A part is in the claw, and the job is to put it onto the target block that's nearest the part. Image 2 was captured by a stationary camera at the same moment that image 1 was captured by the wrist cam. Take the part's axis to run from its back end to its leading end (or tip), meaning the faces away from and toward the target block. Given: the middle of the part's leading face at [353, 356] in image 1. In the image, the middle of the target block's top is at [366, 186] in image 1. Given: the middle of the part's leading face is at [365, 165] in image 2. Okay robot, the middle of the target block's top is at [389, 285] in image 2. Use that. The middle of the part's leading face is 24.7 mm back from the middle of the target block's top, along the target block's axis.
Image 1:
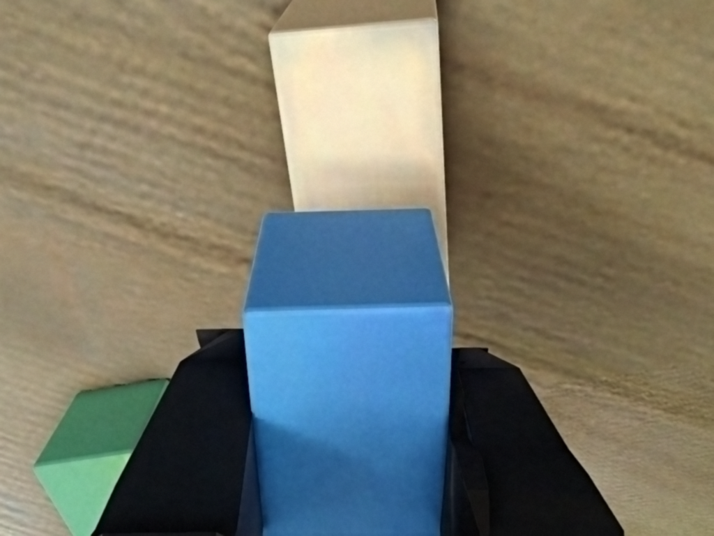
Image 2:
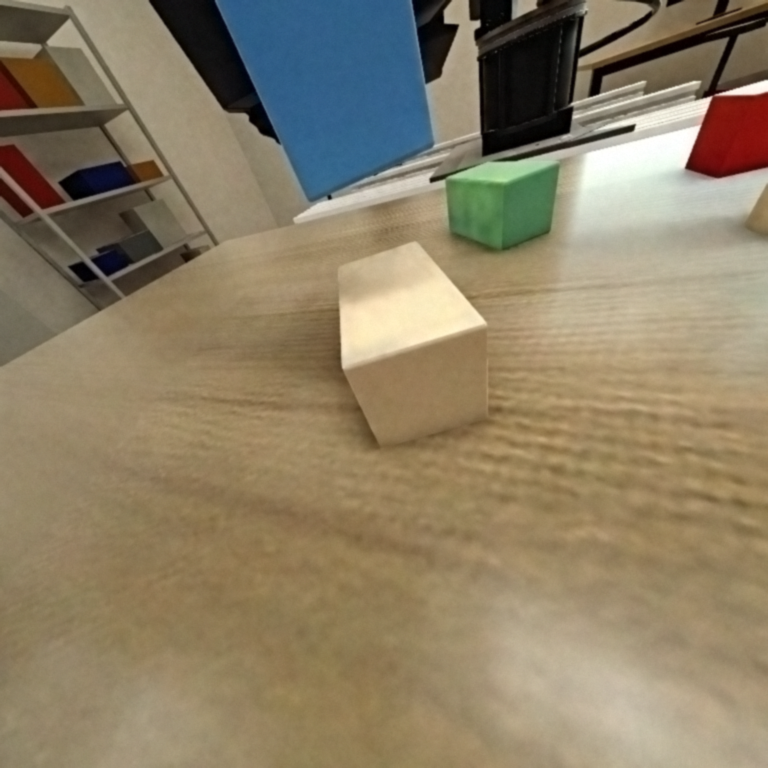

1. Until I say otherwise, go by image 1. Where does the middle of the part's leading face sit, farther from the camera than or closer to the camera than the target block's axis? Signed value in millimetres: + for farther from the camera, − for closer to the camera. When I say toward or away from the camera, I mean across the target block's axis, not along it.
21.7

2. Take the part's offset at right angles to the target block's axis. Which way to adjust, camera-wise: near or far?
Near.

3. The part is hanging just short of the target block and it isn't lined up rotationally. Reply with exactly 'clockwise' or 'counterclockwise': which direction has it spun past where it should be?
clockwise

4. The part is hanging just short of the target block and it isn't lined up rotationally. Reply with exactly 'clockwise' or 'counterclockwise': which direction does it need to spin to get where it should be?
counterclockwise

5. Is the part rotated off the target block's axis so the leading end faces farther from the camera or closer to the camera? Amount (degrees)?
farther, 1°
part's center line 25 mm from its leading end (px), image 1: [354, 457]
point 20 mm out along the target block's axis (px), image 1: [360, 235]
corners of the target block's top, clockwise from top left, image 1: [264, 31], [439, 16], [451, 314], [309, 320]
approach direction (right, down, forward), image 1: [0.07, -0.50, 0.86]
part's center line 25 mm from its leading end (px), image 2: [321, 23]
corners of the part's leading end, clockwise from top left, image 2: [329, 174], [404, 139], [437, 146], [301, 208]
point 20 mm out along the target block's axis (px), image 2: [367, 201]
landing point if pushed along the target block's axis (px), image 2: [388, 257]
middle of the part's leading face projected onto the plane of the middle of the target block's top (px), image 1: [361, 283]
